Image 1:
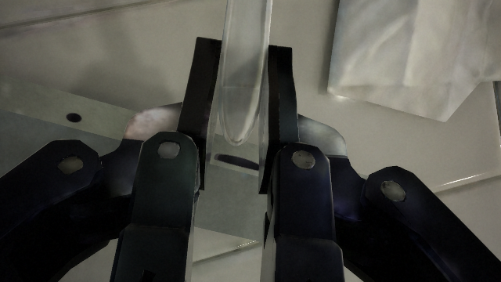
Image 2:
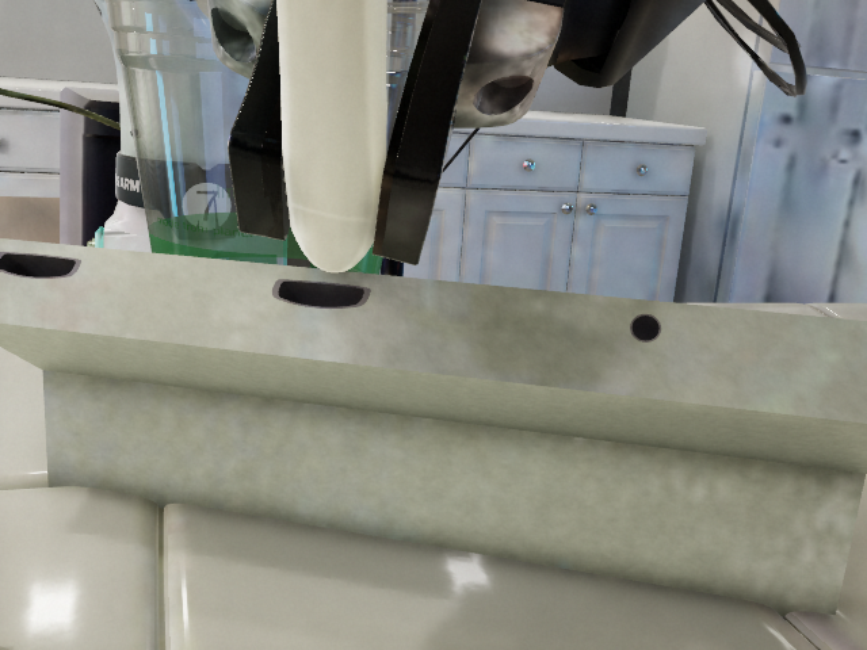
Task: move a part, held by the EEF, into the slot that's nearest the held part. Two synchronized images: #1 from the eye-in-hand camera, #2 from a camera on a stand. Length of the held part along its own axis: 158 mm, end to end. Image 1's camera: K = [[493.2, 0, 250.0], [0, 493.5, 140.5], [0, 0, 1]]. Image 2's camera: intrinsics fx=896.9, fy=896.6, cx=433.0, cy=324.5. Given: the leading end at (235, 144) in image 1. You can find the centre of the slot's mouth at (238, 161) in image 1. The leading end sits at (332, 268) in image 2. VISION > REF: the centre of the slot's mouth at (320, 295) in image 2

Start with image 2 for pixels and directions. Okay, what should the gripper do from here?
Tilt the part's back end 14° left, pivoting on its leading end. Shift the part 4.1 mm left and 1.1 mm down in the image. Then push it straight in.
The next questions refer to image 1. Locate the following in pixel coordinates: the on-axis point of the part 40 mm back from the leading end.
(247, 31)
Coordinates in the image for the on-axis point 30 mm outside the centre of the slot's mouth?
(272, 90)
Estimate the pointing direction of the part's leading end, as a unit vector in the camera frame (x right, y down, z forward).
[-0.10, 0.75, 0.65]
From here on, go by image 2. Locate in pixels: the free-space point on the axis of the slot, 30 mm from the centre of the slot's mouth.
(263, 212)
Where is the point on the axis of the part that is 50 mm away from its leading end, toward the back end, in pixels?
(332, 86)
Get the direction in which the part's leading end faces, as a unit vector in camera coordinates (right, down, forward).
[-0.11, 0.34, 0.94]
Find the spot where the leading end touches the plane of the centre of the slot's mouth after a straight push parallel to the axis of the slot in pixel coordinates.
(344, 287)
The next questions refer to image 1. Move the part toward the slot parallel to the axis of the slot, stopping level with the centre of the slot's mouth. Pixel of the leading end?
(227, 162)
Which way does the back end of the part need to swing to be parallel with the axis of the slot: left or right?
Right
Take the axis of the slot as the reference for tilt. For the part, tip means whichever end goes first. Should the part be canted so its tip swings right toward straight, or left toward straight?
Left
